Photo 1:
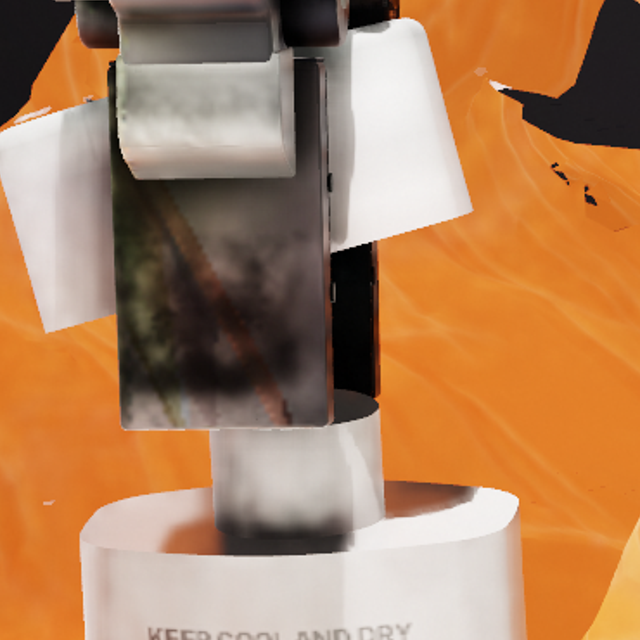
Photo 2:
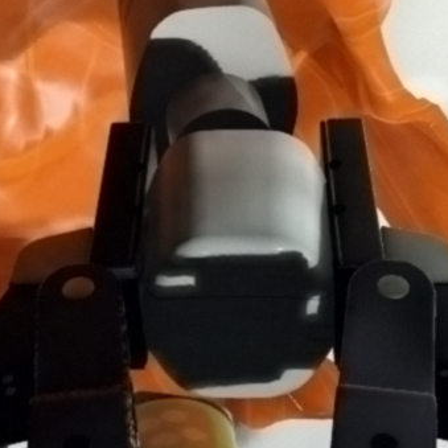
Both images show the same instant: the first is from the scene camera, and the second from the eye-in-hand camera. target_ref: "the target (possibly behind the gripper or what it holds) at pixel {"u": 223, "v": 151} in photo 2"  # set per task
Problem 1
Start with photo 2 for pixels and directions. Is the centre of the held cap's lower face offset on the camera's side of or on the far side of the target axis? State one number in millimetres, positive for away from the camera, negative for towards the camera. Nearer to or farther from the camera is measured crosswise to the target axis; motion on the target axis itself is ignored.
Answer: 2.6
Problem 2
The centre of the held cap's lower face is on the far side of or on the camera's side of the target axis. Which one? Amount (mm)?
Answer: Far side, 2.6 mm
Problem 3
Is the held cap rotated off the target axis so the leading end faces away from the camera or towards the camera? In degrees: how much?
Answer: Towards, 13°
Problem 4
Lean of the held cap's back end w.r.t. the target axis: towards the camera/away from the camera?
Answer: Away
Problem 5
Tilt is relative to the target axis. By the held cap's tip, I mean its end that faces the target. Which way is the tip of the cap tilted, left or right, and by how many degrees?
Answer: Right, 11 degrees
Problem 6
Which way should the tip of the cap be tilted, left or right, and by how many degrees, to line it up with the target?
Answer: Left, 11 degrees
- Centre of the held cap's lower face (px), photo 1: x=260, y=272
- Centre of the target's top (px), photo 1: x=294, y=408
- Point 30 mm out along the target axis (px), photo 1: x=277, y=124
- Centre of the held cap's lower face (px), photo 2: x=239, y=216
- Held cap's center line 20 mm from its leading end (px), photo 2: x=239, y=325
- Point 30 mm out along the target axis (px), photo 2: x=253, y=269
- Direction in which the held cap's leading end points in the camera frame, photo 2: [0.02, -0.71, 0.70]
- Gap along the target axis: 14.6 mm
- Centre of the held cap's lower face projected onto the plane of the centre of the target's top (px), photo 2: x=225, y=163
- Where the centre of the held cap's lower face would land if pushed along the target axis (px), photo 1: x=268, y=409
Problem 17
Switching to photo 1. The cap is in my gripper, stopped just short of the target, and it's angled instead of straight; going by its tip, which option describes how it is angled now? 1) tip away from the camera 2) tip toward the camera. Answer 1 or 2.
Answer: 2
